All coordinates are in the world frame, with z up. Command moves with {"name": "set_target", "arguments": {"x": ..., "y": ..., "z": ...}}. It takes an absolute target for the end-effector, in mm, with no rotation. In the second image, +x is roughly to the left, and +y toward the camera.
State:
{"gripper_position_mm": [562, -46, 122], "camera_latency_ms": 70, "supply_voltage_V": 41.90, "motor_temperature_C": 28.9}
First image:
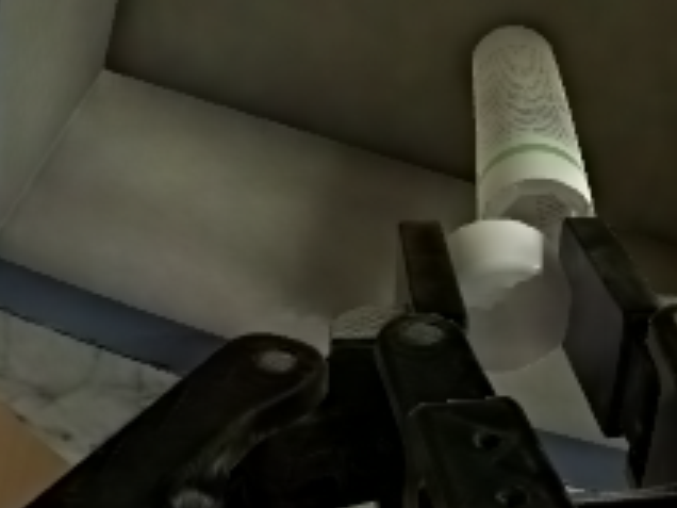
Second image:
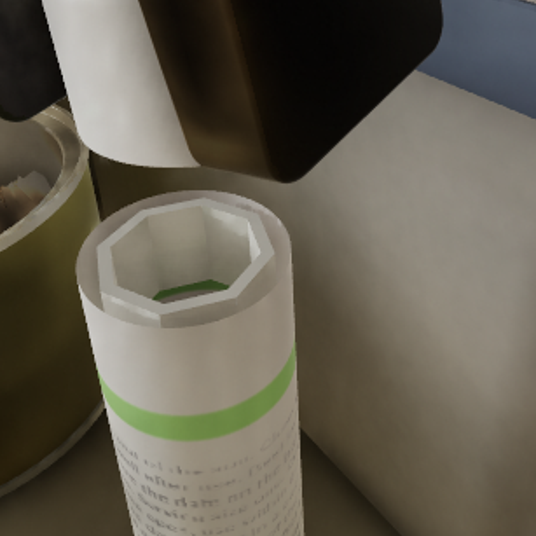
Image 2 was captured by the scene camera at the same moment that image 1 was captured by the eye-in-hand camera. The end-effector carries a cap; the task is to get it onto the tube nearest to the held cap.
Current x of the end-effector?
562 mm

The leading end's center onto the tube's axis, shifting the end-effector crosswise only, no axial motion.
{"name": "set_target", "arguments": {"x": 568, "y": -54, "z": 122}}

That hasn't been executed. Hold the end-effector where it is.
{"name": "set_target", "arguments": {"x": 562, "y": -46, "z": 122}}
